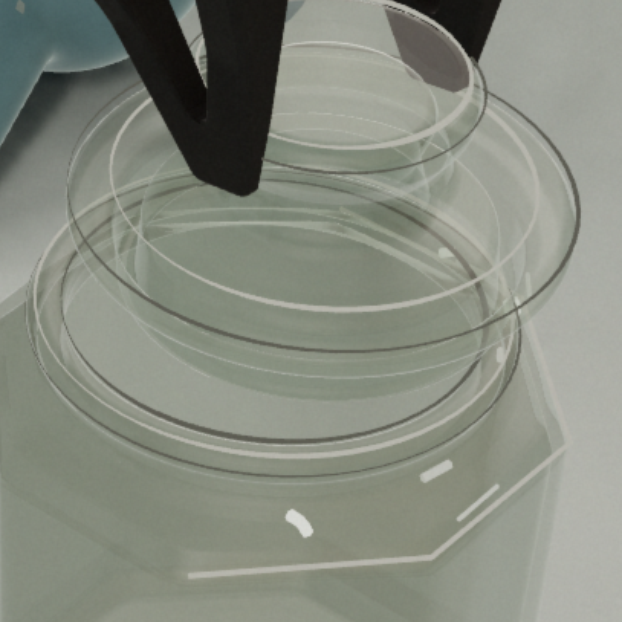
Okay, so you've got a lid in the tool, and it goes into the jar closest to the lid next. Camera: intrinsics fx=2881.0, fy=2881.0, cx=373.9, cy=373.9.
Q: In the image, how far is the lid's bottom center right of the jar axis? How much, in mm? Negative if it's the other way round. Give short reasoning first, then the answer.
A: Bottom at [315, 277], jar at [272, 302]
Gap along the axis ≈ 4.6 mm
Pushed straight in, it lands at [314, 296]
Its miss has a component of 40.7 px right
Scale that way ≈ 5.18 px/mm
Offset = 40.7 / 5.18 = 7.9 mm
Answer: 7.9

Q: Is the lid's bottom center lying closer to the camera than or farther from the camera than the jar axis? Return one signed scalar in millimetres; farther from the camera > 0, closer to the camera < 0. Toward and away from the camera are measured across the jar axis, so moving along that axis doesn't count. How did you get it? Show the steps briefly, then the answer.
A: Bottom at [315, 277], jar at [272, 302]
Gap along the axis ≈ 4.6 mm
Pushed straight in, it lands at [314, 296]
Its miss has a component of 10.1 px farther from the camera
Scale that way ≈ 3.15 px/mm
Offset = 10.1 / 3.15 = 3.2 mm
Answer: 3.2

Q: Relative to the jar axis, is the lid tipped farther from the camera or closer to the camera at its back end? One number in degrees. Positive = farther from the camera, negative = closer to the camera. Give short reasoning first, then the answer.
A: If it were straight, the lid would be seen about 53° from end-on
It's seen about 52° from end-on
Its back end leans 53 - 52 = 1° closer to the camera, so its bottom points farther from the camera
Answer: -1
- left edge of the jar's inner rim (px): [58, 283]
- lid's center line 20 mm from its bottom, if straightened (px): [323, 192]
